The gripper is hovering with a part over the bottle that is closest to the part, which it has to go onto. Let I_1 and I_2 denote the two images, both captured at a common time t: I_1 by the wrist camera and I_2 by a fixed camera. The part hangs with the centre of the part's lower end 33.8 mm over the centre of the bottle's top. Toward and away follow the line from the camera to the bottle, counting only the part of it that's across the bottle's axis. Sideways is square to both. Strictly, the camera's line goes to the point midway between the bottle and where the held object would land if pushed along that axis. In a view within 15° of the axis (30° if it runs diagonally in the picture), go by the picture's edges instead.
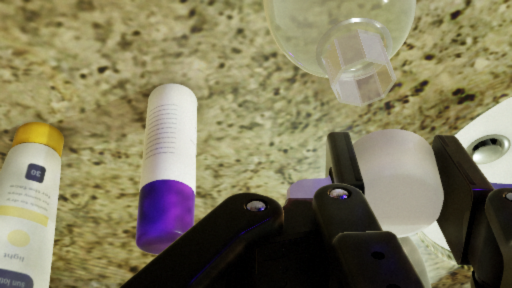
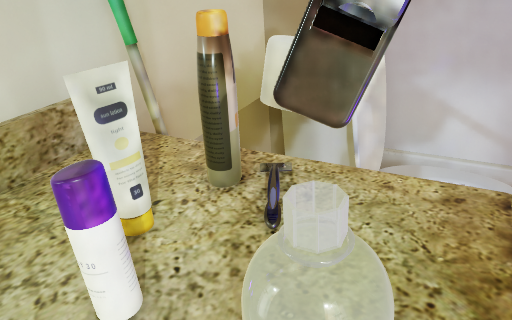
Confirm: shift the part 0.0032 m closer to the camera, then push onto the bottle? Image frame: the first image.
Not yet. Swing the part's back end 4.8° right and 11.0° farther from the camera, pivoting on its leading end. Then make that move, and push it straight on.
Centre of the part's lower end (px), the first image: [387, 164]
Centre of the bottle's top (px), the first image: [363, 83]
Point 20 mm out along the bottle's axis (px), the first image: [377, 125]
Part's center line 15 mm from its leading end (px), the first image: [394, 198]
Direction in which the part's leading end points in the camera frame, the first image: [0.06, -0.64, 0.77]
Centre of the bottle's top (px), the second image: [315, 196]
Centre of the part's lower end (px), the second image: [305, 104]
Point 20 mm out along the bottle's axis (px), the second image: [315, 144]
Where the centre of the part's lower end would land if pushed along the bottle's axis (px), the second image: [306, 197]
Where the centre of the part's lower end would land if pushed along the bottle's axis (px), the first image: [364, 89]
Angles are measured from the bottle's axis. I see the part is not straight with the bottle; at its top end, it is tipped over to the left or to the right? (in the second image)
It is tipped to the right.
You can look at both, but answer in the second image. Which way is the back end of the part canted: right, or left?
It's canted right.
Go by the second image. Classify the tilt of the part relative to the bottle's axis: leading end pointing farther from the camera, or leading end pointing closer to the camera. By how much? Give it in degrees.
Closer, 8.3°
